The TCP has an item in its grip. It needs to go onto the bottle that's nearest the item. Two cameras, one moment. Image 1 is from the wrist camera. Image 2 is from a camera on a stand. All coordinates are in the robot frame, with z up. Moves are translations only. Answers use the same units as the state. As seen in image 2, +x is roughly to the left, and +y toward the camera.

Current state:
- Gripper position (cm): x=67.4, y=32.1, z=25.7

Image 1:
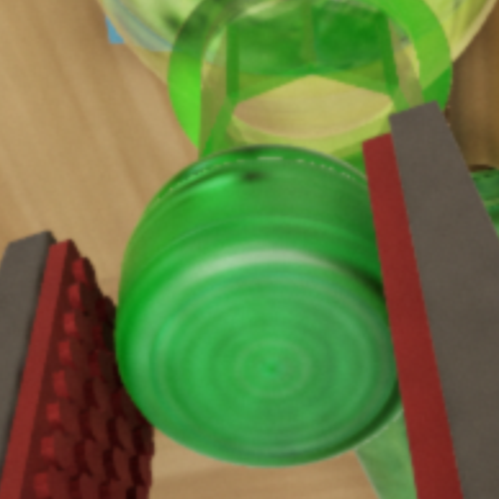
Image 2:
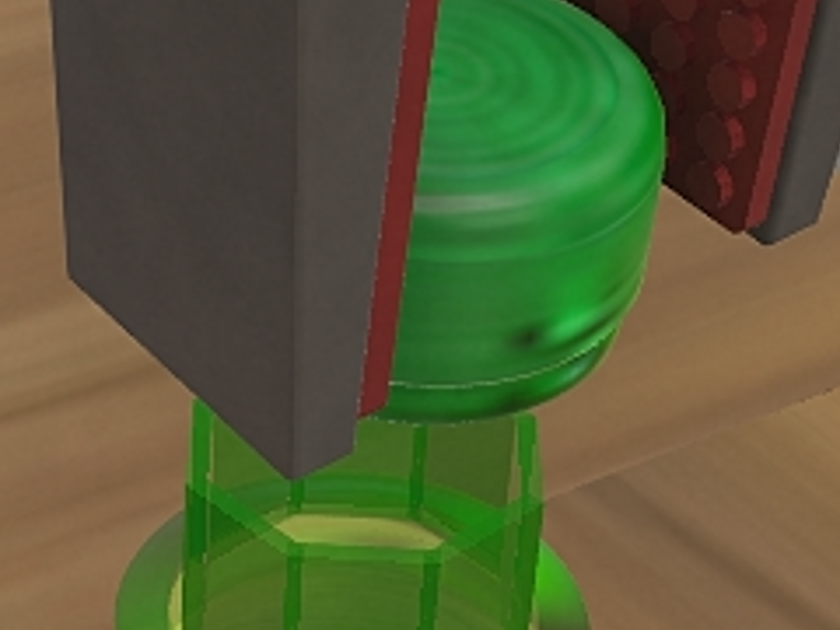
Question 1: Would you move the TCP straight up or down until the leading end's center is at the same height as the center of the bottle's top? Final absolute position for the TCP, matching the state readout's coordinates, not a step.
x=67.4, y=32.1, z=25.0
